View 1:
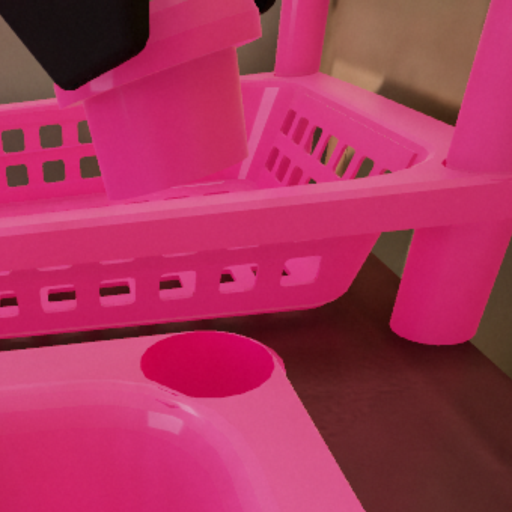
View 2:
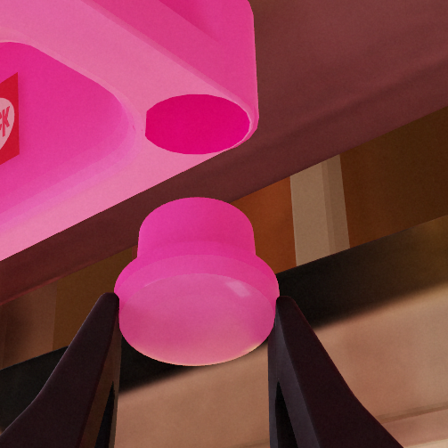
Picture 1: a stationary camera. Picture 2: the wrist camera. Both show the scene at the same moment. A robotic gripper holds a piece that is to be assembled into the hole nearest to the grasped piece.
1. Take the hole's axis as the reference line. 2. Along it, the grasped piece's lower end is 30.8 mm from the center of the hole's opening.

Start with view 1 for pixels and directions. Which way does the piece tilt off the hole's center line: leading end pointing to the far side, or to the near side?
near side

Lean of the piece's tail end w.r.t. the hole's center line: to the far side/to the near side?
far side

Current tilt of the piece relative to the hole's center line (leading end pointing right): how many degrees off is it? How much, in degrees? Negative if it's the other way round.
13.1

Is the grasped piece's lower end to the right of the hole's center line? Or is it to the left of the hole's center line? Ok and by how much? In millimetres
left, 6.0 mm

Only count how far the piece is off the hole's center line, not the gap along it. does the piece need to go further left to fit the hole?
no

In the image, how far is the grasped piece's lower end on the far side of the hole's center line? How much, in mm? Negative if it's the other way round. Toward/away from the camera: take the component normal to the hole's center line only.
3.9
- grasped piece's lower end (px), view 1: [176, 177]
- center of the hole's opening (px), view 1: [205, 362]
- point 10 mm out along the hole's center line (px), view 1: [208, 311]
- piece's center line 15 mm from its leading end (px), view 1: [154, 67]
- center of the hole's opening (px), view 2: [195, 125]
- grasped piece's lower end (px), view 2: [196, 237]
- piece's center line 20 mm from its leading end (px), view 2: [197, 322]
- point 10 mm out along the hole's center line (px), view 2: [195, 164]
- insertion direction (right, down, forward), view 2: [-0.05, -0.86, 0.51]
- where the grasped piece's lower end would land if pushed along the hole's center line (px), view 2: [195, 106]
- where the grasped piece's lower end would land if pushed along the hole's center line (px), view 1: [172, 352]
